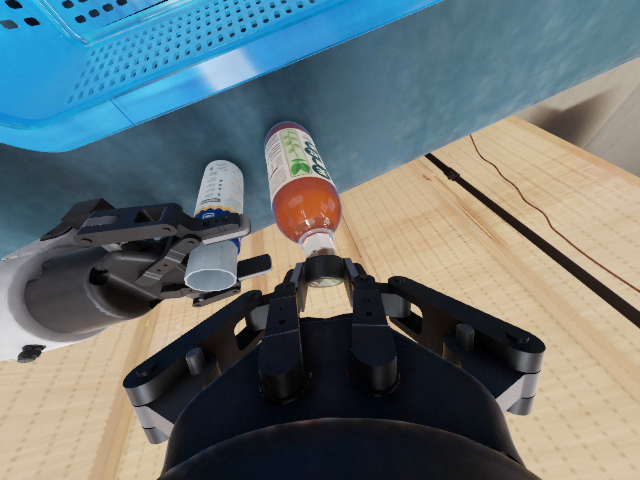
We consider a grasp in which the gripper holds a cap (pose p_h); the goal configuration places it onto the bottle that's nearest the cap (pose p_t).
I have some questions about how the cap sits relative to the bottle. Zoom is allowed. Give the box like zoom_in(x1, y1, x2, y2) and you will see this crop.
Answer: zoom_in(270, 200, 370, 300)
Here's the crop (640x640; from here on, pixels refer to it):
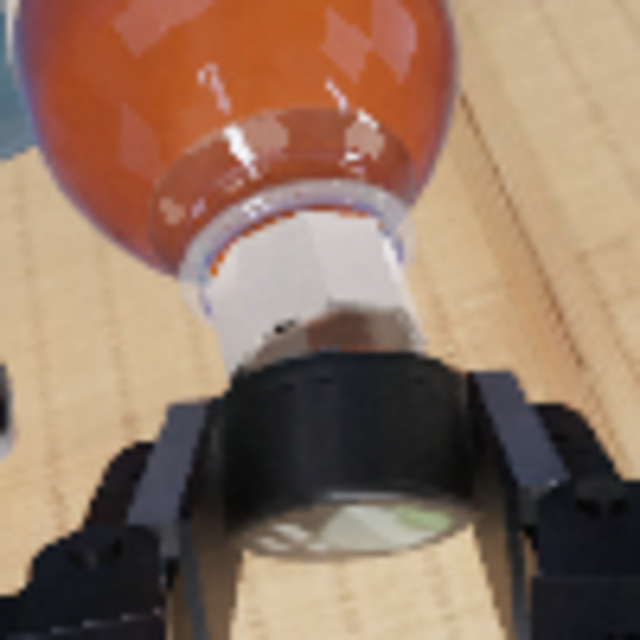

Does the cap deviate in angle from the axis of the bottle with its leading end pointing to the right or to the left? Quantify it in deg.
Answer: Right, 10°

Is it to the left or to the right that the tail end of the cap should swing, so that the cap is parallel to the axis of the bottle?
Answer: Right

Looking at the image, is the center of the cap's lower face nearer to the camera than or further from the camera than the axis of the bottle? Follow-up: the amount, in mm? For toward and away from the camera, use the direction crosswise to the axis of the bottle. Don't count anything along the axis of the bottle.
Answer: Further, 1.9 mm

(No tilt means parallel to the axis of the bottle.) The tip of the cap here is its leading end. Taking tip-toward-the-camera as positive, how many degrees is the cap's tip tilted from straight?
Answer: 9 degrees
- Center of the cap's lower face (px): x=340, y=396
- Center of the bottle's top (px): x=330, y=362
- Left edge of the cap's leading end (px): x=217, y=411
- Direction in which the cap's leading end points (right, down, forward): [-0.09, -0.88, 0.46]
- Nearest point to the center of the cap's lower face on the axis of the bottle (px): x=337, y=388
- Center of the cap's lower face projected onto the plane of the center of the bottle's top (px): x=332, y=370
